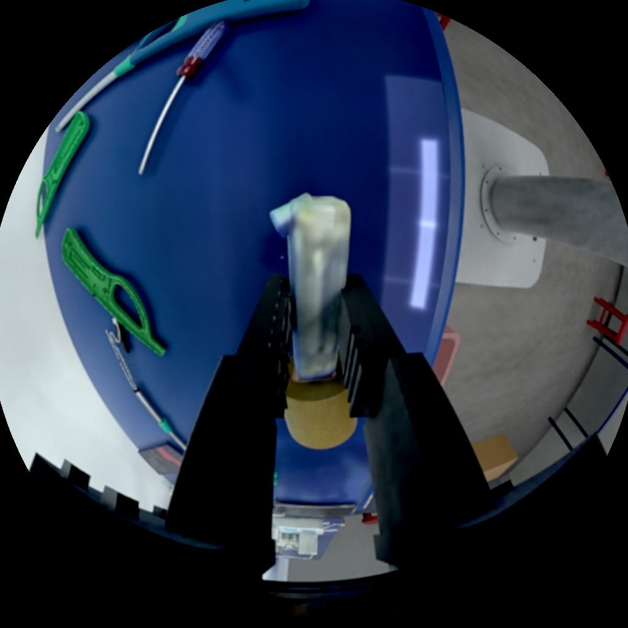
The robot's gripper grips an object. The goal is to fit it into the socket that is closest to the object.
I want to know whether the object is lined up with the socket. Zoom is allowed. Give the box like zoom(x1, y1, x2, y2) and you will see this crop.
zoom(190, 200, 420, 430)
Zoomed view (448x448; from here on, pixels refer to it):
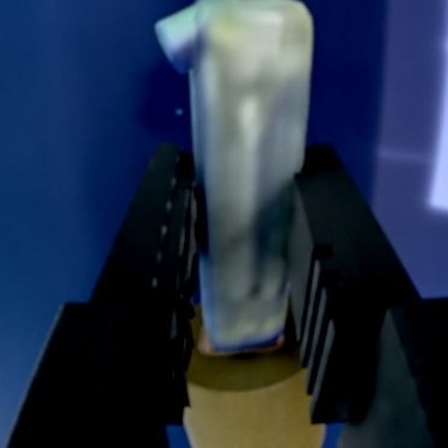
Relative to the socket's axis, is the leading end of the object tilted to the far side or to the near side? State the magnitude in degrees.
13° to the far side
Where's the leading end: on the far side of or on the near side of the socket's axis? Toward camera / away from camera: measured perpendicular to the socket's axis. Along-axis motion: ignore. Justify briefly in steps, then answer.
Leading end at (243, 336), socket at (242, 334)
Gap along the axis ≈ 1.4 mm
Pushed straight in, it lands at (243, 342)
Its miss has a component of 7.9 px to the near side
Scale that way ≈ 3.13 px/mm
Offset = 7.9 / 3.13 = 2.5 mm
Answer: Near side
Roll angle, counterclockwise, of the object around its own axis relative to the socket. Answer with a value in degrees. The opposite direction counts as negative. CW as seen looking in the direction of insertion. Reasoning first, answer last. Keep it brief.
Across its leading end, its midline runs from (210, 341) to (274, 331)
Matched to the socket, that would run from (210, 336) to (275, 336)
So it's rolled about 12° counterclockwise
Answer: 12
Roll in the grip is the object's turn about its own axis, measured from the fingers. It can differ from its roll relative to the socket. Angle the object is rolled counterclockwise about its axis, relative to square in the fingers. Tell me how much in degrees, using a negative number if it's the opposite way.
10
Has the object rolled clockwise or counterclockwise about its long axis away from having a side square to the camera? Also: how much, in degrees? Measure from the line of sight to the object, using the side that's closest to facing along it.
13° counterclockwise
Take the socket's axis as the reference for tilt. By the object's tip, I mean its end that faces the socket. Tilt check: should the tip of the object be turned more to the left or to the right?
right
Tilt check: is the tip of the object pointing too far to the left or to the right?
left
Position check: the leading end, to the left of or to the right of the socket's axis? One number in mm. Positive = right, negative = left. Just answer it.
0.0
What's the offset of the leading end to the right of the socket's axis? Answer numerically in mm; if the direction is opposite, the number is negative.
0.0
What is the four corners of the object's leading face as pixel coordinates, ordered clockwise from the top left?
(207, 325), (269, 316), (280, 347), (214, 358)
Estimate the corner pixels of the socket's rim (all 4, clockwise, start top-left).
(206, 322), (279, 315), (282, 346), (202, 353)
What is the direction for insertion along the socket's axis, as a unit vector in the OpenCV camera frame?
[0.12, 0.90, 0.41]
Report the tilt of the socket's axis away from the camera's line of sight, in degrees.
51
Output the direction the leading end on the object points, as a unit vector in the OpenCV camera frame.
[-0.01, 0.80, 0.59]
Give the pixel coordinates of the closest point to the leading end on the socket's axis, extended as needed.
(241, 328)
